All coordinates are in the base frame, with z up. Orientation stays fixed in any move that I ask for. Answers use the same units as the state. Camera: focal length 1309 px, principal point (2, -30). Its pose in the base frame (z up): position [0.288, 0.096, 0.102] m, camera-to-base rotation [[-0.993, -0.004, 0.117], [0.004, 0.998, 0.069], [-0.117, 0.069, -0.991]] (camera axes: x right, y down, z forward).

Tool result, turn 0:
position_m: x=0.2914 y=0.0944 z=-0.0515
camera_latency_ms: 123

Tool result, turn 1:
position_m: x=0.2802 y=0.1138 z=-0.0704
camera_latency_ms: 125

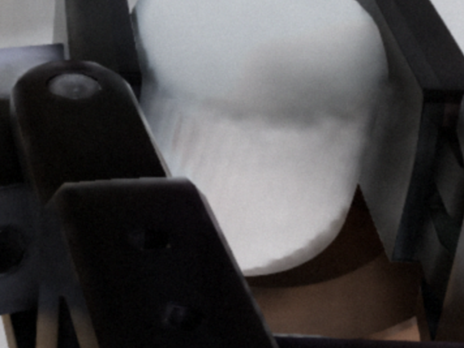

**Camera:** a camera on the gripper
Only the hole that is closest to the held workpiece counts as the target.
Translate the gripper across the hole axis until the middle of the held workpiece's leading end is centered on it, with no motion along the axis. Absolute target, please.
x=0.2738 y=0.1124 z=-0.0710

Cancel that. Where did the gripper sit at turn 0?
x=0.2914 y=0.0944 z=-0.0515
